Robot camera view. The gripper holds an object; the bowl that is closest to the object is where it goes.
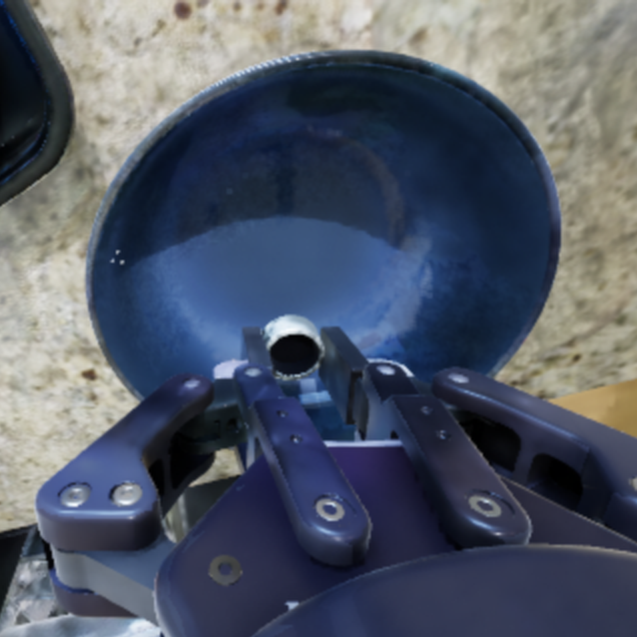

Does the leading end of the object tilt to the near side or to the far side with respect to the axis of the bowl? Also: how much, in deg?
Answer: Far side, 4 degrees
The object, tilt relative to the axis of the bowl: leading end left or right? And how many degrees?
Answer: Left, 4 degrees
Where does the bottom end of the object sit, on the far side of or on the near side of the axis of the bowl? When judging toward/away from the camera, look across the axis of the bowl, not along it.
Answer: Far side
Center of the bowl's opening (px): (307, 315)
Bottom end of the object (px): (288, 340)
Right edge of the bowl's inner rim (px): (553, 258)
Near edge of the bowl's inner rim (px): (253, 78)
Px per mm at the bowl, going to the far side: 2.1
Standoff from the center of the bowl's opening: 3.5 mm
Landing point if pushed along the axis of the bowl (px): (287, 335)
